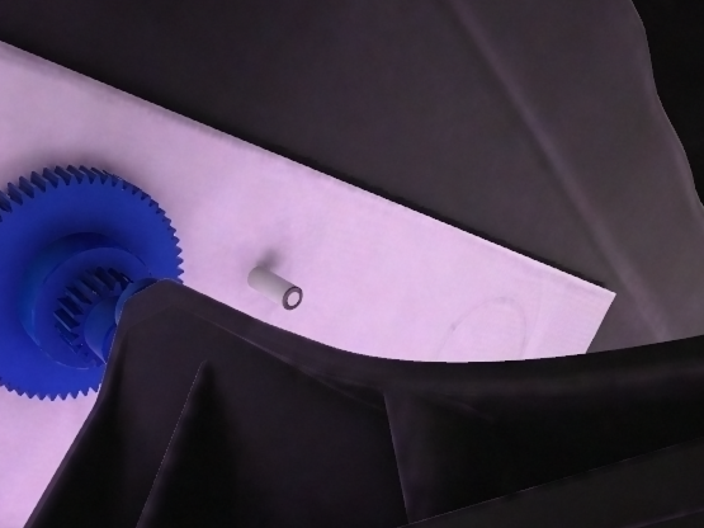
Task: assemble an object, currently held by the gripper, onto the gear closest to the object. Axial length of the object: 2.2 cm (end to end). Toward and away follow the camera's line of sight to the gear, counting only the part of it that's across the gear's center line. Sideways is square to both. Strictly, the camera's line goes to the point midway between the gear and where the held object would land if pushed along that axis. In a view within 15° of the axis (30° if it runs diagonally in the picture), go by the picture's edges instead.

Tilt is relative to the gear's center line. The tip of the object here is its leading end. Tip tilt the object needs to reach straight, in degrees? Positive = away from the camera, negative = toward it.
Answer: -4°
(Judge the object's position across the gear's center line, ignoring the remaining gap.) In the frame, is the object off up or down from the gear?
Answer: up
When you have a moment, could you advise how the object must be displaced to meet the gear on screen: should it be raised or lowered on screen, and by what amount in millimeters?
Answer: Lowered, 7 mm
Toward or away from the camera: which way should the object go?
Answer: Away from the camera
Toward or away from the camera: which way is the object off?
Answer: Toward the camera
